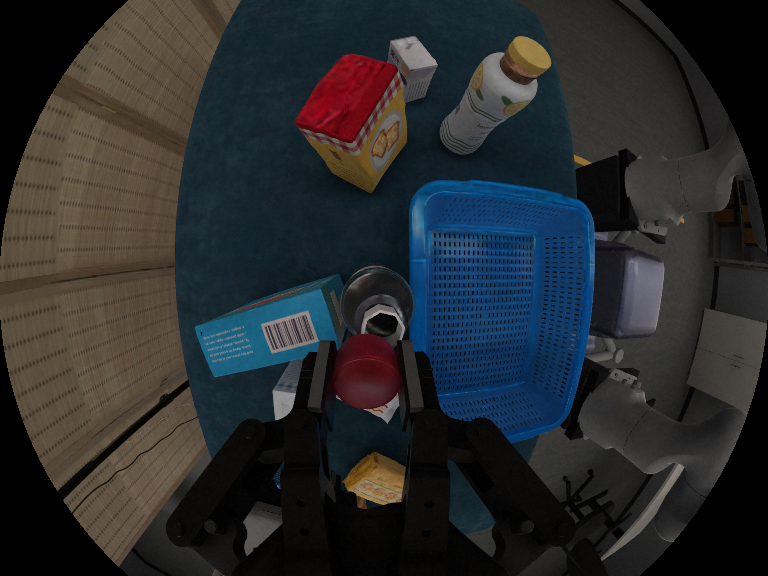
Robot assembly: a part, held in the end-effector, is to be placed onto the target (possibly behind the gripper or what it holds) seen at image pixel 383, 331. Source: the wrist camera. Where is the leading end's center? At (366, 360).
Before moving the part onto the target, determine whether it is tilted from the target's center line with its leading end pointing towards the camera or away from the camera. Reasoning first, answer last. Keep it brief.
Leading end at (366, 360)
20 mm back along its center line: (366, 384)
If it were straight, that would be at (366, 378)
The difference has a component of 6.7 px away from the camera
At about 2.06 px/mm, that's 6.7 / 2.06 = 3.3 mm
Its rear end leans asin(3.3 / 20) = 9° that way, so its leading end points towards the camera
Final answer: Towards

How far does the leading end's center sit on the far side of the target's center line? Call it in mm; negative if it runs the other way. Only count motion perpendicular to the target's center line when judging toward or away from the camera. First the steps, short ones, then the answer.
Leading end at (366, 360), target at (383, 331)
Gap along the axis ≈ 17.5 mm
Pushed straight on, it lands at (366, 348)
Its miss has a component of 14.9 px away from the camera
Scale that way ≈ 1.72 px/mm
Offset = 14.9 / 1.72 = 8.7 mm
Final answer: +8.7

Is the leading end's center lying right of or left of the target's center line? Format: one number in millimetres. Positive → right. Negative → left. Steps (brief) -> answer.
Leading end at (366, 360), target at (383, 331)
Gap along the axis ≈ 17.5 mm
Pushed straight on, it lands at (366, 348)
Its miss has a component of 18.9 px left
Scale that way ≈ 1.82 px/mm
Offset = 18.9 / 1.82 = 10.4 mm
Final answer: -10.4
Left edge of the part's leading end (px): (336, 362)
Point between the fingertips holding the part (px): (366, 363)
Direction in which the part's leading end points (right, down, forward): [-0.06, -0.28, 0.96]
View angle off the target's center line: 17 deg
